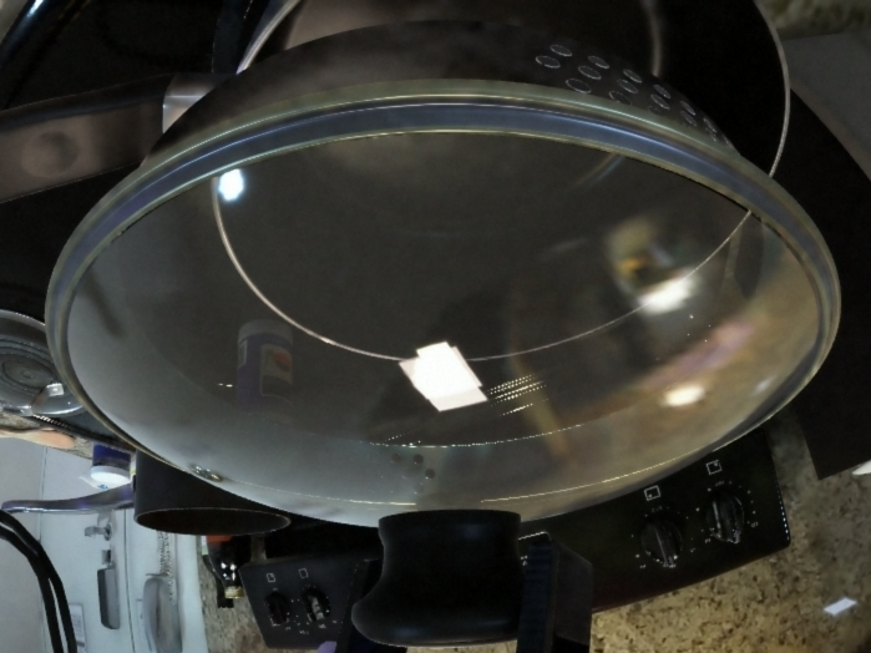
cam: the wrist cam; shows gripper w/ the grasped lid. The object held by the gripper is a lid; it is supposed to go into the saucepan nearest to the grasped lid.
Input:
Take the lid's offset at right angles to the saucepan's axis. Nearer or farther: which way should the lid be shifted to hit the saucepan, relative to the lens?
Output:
Nearer
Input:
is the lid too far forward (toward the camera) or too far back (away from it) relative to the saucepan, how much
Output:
too far back, 5.5 mm
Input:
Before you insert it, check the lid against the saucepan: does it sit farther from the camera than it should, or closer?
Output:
Farther
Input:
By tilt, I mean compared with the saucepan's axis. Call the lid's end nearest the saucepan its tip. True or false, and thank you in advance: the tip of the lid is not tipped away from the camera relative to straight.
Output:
False
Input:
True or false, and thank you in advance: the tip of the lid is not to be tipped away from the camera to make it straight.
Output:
True
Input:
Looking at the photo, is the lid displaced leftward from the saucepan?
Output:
Yes
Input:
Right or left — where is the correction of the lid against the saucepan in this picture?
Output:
Right
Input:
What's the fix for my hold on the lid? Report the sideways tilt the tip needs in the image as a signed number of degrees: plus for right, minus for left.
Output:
-8°
